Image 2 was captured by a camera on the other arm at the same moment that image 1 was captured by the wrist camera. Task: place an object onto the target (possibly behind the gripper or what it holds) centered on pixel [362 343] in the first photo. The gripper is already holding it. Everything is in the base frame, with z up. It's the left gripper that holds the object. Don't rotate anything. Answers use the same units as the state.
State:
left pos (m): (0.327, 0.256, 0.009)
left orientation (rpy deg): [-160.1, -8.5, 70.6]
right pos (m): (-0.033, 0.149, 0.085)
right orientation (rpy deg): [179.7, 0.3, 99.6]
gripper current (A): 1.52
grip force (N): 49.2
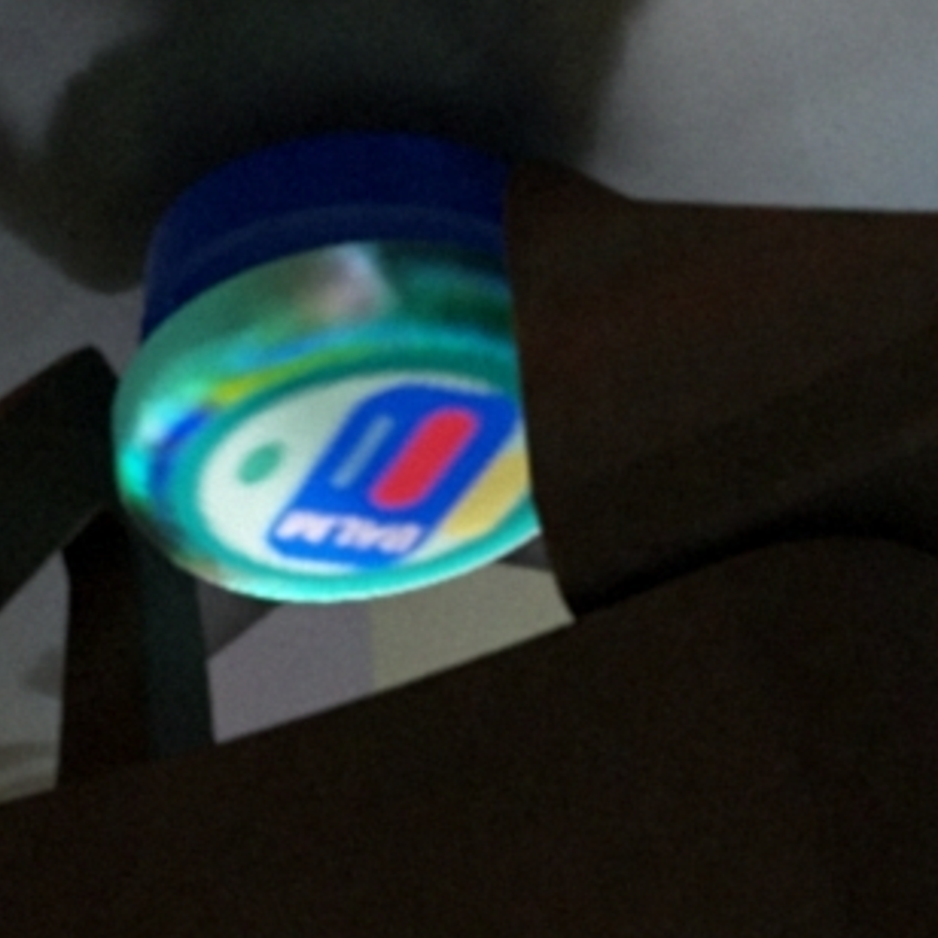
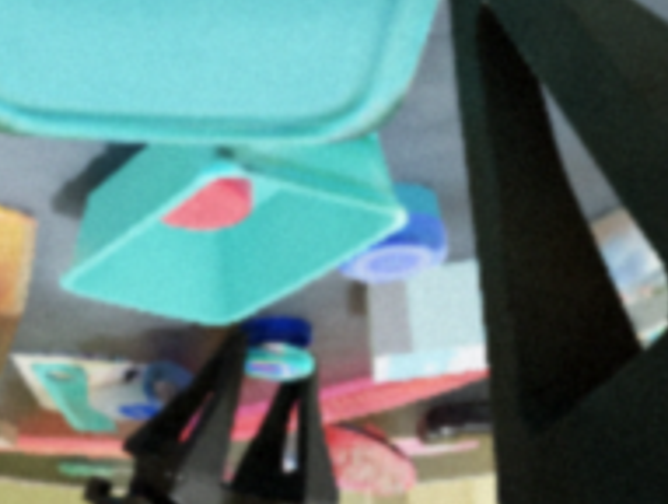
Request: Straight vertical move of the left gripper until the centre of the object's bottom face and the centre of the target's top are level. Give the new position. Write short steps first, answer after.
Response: Now at (0.327, 0.256, 0.009)
Move by (0.000, 0.000, -0.007)
x: 0.327 + 0.000 = 0.327
y: 0.256 + 0.000 = 0.256
z: 0.009 - 0.007 = 0.002
=> (0.327, 0.256, 0.002)
